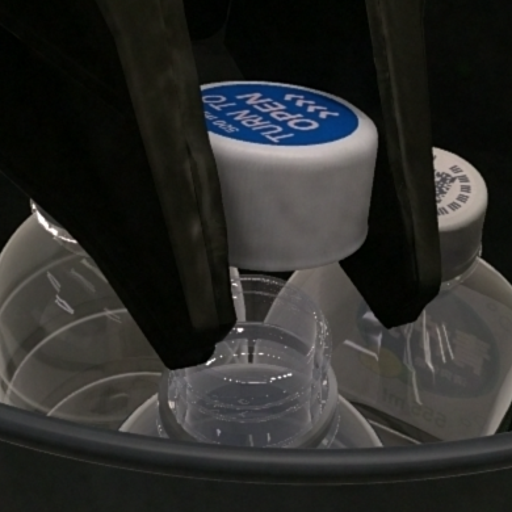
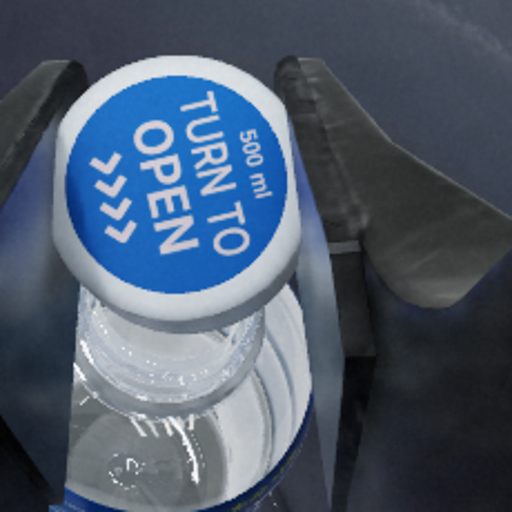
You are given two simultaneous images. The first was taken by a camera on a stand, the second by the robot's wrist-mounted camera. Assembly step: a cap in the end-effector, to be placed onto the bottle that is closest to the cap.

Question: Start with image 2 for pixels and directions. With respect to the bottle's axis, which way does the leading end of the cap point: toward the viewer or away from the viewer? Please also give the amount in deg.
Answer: Away, 13°
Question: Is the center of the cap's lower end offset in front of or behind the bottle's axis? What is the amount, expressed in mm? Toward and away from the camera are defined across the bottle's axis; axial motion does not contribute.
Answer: Behind, 2.2 mm
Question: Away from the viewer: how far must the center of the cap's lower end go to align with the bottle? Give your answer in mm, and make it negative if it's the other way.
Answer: -2.2
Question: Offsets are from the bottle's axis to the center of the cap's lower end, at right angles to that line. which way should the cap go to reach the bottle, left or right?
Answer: right
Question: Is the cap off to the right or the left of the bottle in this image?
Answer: The left
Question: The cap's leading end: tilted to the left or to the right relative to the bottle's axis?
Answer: Right
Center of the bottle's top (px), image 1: (250, 324)
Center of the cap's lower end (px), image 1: (261, 218)
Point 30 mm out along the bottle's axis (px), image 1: (254, 179)
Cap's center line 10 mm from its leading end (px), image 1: (267, 155)
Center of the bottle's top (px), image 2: (173, 284)
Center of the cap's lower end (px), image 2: (185, 208)
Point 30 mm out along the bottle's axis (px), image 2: (191, 210)
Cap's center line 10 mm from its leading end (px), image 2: (179, 193)
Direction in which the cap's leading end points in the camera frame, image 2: [0.03, 0.29, 0.96]
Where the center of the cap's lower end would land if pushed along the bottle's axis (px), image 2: (171, 268)
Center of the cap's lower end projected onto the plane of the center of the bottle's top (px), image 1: (257, 333)
